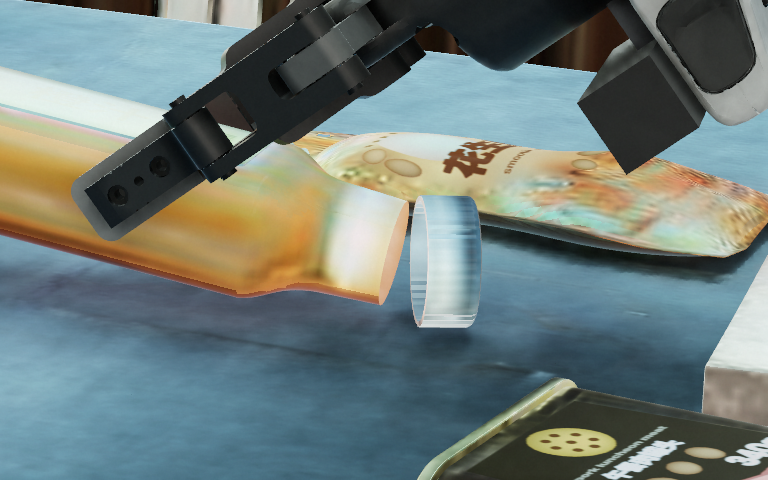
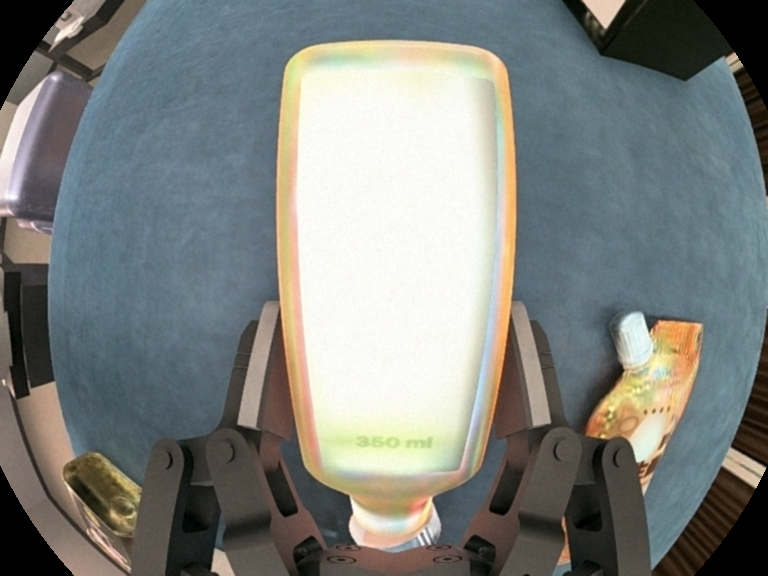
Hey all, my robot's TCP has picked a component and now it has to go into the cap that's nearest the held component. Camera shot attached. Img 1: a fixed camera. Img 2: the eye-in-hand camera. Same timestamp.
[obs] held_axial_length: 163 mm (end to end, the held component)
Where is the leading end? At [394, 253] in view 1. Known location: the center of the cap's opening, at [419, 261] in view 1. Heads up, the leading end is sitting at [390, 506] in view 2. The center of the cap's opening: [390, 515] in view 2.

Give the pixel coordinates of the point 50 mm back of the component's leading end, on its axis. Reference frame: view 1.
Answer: [239, 212]
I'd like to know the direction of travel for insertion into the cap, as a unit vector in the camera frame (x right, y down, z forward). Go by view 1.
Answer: [0.99, 0.01, 0.13]
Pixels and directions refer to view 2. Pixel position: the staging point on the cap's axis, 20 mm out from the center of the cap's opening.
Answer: [376, 486]
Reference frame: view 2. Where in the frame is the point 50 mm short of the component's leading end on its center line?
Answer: [393, 423]
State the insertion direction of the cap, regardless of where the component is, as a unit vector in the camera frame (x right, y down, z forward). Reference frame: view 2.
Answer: [0.31, 0.95, 0.02]
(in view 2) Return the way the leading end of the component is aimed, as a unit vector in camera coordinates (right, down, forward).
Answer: [0.00, 0.98, 0.20]
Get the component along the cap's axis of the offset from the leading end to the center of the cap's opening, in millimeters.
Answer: 7.5 mm
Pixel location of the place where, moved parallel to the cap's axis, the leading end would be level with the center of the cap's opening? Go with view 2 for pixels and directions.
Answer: [395, 516]
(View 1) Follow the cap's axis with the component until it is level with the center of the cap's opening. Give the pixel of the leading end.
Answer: [418, 253]
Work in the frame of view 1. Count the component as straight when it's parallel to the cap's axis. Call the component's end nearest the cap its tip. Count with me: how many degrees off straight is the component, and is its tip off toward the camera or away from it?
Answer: 15 degrees, toward the camera.
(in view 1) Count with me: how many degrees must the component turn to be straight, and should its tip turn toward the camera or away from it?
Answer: 15 degrees, away from the camera.
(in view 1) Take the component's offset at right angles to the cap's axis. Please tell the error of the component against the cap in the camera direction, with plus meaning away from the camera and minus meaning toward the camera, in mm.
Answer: +2.1 mm
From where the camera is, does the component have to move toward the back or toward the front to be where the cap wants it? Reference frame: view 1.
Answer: front
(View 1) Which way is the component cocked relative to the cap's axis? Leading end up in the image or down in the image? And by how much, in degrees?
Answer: down, 14 degrees
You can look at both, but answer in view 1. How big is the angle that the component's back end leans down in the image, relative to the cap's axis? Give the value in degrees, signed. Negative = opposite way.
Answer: -14
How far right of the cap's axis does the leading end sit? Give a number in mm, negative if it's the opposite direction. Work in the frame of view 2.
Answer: 2.0
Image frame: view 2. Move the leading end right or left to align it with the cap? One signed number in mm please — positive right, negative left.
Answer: -2.0
